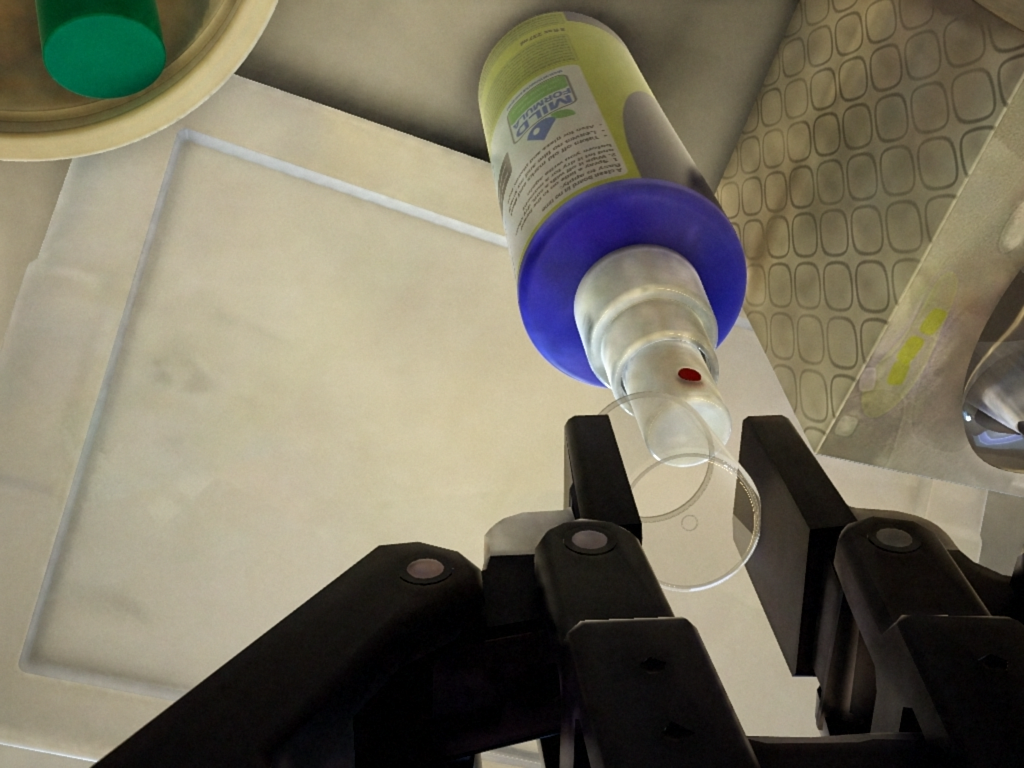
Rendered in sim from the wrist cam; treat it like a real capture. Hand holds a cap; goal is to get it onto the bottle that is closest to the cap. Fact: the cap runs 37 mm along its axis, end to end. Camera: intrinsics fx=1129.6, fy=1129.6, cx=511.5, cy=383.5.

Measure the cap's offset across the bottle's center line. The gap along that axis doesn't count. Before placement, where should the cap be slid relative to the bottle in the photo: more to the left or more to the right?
It should be slid more to the right.
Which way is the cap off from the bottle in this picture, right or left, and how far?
Left, 8.2 mm
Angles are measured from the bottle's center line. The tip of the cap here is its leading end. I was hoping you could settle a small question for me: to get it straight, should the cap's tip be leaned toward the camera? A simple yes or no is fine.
Yes
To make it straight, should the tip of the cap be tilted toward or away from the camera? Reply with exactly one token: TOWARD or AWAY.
TOWARD
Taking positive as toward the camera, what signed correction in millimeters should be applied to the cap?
-5.4 mm
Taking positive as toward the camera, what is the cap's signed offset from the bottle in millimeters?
+5.4 mm
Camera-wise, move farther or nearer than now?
Farther
